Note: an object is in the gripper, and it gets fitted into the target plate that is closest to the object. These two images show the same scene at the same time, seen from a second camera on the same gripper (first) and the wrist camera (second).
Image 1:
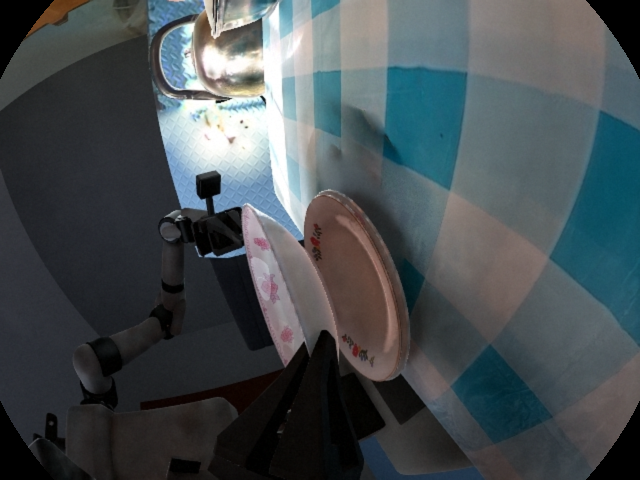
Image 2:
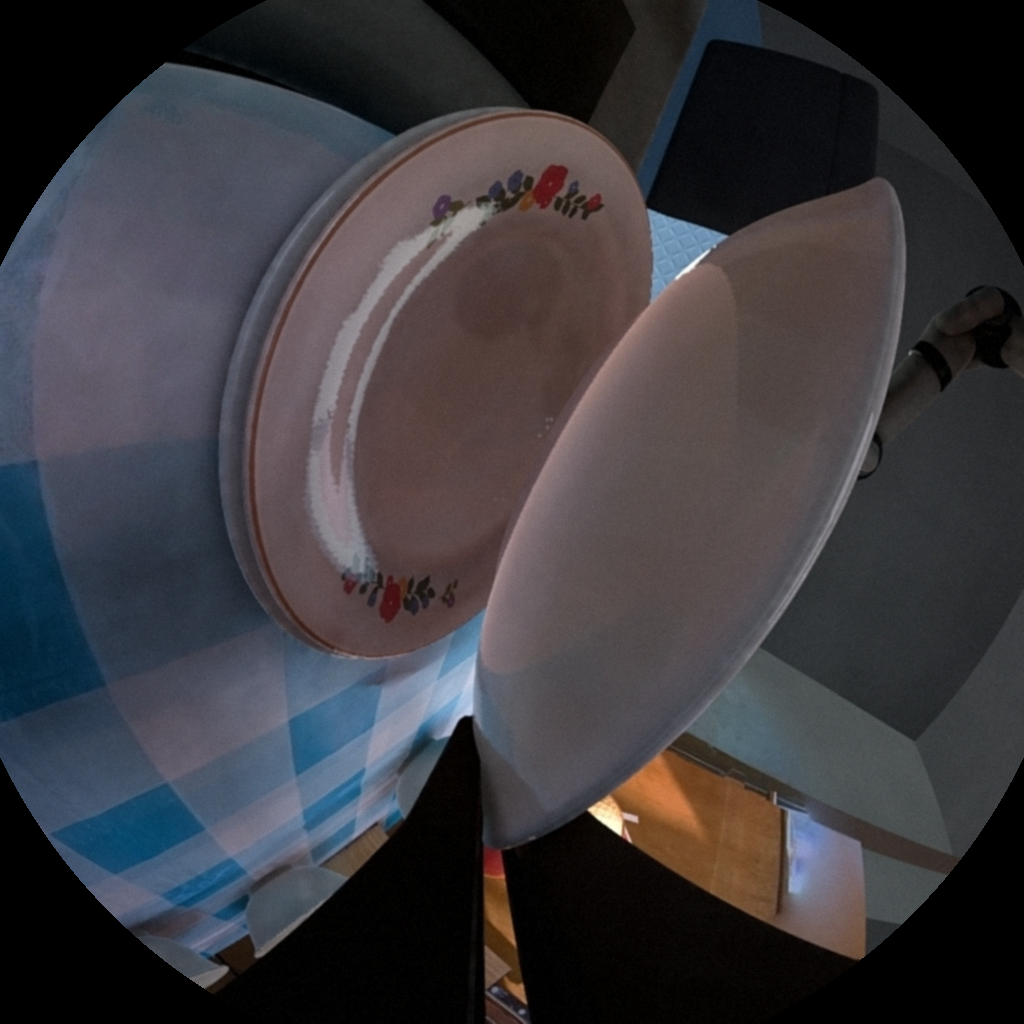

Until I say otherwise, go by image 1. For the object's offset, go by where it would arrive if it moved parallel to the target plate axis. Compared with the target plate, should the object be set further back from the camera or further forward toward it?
Further forward
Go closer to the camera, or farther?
Closer.
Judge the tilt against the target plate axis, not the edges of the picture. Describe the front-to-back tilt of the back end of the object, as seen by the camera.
Leaning toward the camera
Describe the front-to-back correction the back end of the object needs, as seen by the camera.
Leaning away from the camera
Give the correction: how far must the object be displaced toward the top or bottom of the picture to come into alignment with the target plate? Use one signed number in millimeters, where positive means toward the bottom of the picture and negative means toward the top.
+1 mm
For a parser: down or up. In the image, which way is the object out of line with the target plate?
up
